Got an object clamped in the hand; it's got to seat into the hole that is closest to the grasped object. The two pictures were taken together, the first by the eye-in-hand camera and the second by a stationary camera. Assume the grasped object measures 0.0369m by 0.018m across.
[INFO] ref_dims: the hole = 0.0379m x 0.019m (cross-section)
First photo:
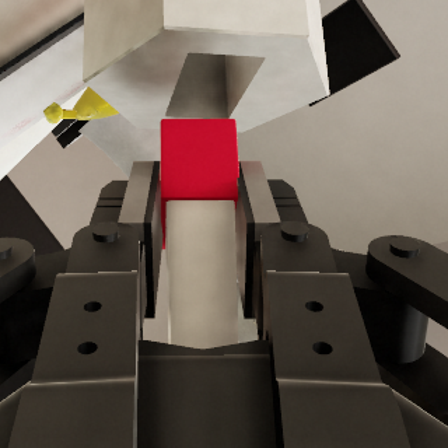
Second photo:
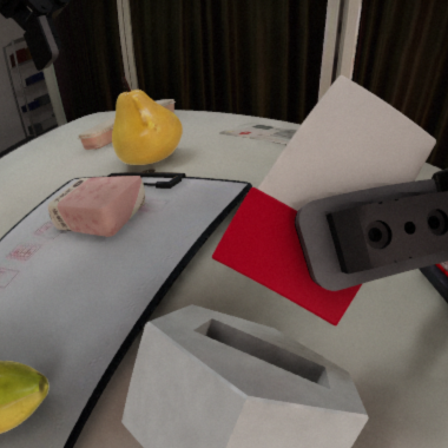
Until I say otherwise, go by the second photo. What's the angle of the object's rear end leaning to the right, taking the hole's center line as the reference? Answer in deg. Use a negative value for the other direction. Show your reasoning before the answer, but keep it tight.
Leading end at x=273, y=288
50 mm back along its center line: x=362, y=144
If it were straight, that would be at x=345, y=133
The difference has a component of 19.9 px to the right
At about 3.58 px/mm, that's 19.9 / 3.58 = 5.6 mm
Its rear end leans asin(5.6 / 50) = 6° that way, so its leading end points to the left
Answer: 6

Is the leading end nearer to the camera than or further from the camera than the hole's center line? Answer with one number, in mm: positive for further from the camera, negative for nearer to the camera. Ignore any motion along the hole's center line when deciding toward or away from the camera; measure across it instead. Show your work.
The second photo: leading end at x=273, y=288, hole at x=265, y=350
The first photo: leading end at x=194, y=152, hole at x=210, y=89
Let g be the gap along the axis, d the offset away from the second photo's camera, and s the offset to the right in the second photo
s ≈ -4.8 mm
In the second photo it looks 16.5 mm out along the axis: 0.96 g + 0.27 d + 0.01 s = 16.5
In the first photo it looks -4.9 mm across the axis (right is positive): -0.98 d + 0.21 s = -4.9
Solving: g = 16.1 mm, d = 4.0 mm
Answer: 4.0

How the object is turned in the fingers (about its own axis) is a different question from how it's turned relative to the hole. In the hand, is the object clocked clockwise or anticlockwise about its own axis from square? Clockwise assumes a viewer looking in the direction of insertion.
Clockwise

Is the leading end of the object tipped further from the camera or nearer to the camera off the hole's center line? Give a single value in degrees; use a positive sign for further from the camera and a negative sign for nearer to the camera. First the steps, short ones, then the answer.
Leading end at x=273, y=288
50 mm back along its center line: x=362, y=144
If it were straight, that would be at x=345, y=133
The difference has a component of 1.8 px further from the camera
At about 1.35 px/mm, that's 1.8 / 1.35 = 1.3 mm
Its rear end leans asin(1.3 / 50) = 1° that way, so its leading end points nearer to the camera
Answer: -1

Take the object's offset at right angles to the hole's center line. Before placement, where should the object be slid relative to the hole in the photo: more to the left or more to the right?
It should be slid more to the right.

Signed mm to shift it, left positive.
-4.8 mm

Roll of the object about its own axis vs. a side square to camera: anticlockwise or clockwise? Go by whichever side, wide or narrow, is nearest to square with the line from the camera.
Anticlockwise

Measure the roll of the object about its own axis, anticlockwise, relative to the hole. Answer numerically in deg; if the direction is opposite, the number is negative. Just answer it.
8
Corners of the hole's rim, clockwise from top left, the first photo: x=188, y=52, x=266, y=57, x=228, y=119, x=164, y=116
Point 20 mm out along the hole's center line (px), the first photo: x=213, y=161
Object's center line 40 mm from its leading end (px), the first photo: x=199, y=304
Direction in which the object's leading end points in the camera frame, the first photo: [-0.02, -0.90, 0.43]
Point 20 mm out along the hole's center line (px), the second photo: x=295, y=283
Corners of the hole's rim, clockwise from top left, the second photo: x=192, y=330, x=212, y=318, x=325, y=367, x=330, y=389
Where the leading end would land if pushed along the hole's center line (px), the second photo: x=251, y=340
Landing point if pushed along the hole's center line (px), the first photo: x=192, y=96

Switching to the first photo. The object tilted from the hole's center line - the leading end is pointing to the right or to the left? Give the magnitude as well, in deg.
0 degrees

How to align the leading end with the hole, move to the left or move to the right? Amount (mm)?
Right, 4.8 mm

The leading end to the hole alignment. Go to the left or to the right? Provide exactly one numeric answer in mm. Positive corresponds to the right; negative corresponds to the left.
4.8
